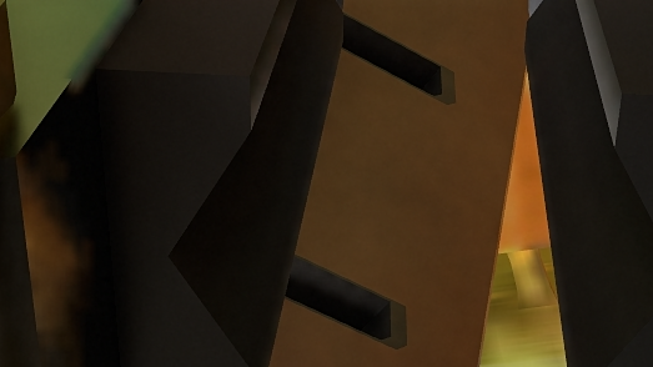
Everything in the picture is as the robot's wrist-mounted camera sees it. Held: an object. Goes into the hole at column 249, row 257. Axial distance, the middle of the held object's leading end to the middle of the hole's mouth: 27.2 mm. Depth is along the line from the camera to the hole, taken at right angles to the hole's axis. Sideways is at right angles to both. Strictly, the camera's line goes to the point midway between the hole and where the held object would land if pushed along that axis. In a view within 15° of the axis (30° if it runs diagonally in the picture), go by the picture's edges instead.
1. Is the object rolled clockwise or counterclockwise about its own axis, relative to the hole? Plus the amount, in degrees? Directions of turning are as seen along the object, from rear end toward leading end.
counterclockwise, 5°
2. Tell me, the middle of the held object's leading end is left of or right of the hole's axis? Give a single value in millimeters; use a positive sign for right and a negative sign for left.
0.3
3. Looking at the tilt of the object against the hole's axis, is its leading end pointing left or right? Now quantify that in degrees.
right, 29°
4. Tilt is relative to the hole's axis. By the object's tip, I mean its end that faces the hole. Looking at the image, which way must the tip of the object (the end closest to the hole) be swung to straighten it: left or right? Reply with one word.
left
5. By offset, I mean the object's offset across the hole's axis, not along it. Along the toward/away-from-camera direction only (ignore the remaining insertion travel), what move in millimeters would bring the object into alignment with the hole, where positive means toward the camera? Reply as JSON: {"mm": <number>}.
{"mm": 17.5}
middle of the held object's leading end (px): (434, 26)
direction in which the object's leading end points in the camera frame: [-0.01, 0.64, 0.76]
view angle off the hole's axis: 39°
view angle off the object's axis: 54°
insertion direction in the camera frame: [-0.47, 0.43, 0.77]
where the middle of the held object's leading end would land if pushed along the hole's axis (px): (321, 169)
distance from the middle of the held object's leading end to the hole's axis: 17.5 mm
